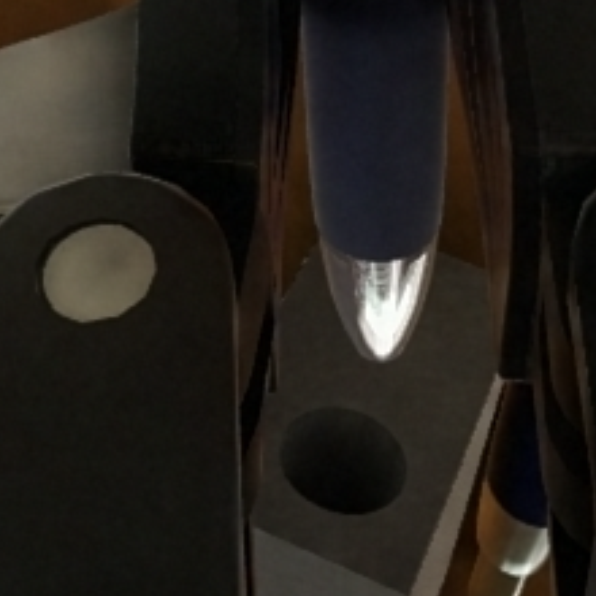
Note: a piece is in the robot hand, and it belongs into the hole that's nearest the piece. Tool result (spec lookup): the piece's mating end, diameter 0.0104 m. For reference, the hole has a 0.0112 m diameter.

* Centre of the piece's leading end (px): (379, 342)
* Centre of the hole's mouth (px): (343, 459)
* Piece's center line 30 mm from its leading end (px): (375, 106)
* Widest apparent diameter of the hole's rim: 132 px
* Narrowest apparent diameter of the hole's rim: 103 px
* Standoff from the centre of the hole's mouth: 11.3 mm
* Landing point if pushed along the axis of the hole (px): (357, 433)
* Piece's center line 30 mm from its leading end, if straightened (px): (448, 63)

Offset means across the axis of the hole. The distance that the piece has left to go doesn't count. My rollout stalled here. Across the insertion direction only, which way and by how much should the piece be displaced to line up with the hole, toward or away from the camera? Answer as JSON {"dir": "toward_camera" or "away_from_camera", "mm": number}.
{"dir": "toward_camera", "mm": 3.1}

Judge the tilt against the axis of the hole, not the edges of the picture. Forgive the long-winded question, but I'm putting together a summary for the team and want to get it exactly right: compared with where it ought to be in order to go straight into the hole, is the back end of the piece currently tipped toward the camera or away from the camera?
Toward

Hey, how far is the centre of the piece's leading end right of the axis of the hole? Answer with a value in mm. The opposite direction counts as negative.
0.7

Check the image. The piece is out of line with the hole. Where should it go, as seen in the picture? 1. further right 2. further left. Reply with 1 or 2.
2

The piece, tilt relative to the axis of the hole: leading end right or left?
Right
